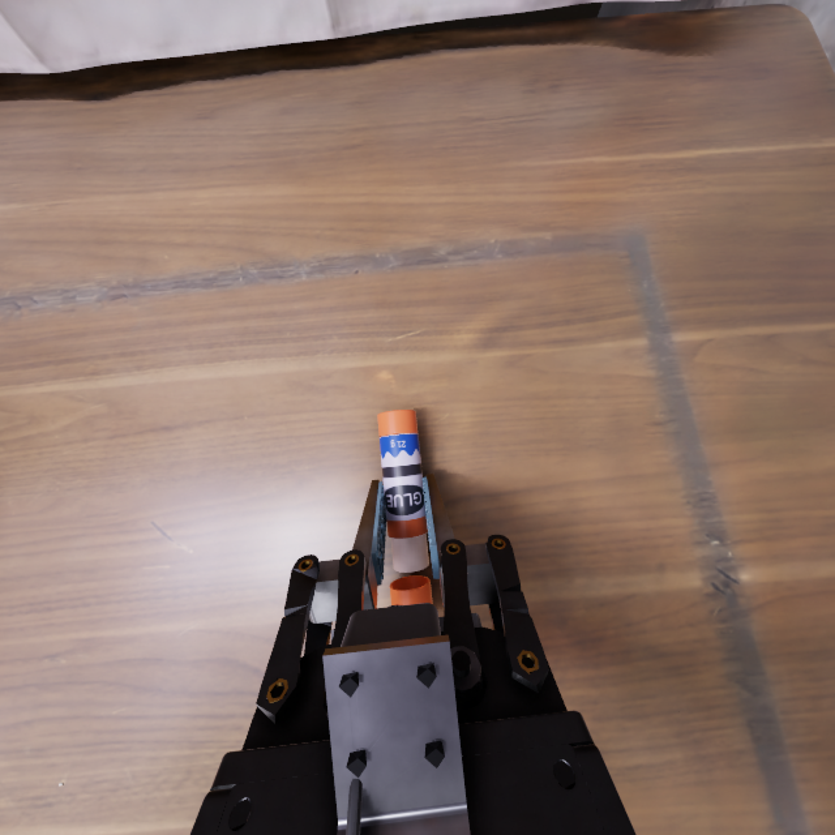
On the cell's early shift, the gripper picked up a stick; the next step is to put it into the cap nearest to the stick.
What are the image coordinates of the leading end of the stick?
(411, 565)
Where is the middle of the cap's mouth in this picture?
(409, 582)
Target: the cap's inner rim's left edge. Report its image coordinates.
(391, 585)
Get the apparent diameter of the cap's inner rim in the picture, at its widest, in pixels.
37
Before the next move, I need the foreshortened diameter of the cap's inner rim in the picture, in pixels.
12
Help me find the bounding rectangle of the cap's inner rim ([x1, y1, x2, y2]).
[391, 576, 427, 589]
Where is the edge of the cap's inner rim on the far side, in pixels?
(409, 576)
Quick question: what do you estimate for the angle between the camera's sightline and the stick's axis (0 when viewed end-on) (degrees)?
71.5
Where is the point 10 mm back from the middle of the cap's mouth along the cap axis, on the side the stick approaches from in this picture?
(408, 565)
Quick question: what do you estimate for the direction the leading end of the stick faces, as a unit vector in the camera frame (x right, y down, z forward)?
[0.10, 0.99, -0.13]
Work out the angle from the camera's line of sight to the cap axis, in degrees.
72.4
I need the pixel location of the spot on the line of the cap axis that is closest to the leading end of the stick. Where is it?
(408, 565)
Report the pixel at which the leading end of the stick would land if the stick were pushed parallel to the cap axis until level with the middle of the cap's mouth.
(413, 583)
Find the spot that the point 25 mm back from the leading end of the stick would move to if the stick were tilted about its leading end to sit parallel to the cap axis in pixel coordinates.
(407, 524)
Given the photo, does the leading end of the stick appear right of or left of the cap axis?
right
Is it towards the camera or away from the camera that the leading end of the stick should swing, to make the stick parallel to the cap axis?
towards
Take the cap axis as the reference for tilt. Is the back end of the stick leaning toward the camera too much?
Yes
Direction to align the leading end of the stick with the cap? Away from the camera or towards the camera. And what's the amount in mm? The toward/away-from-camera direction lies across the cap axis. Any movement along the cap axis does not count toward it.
Can't tell exactly from this view: somewhere between 5.0 mm towards and 6.0 mm away. A closer look or another angle would help.
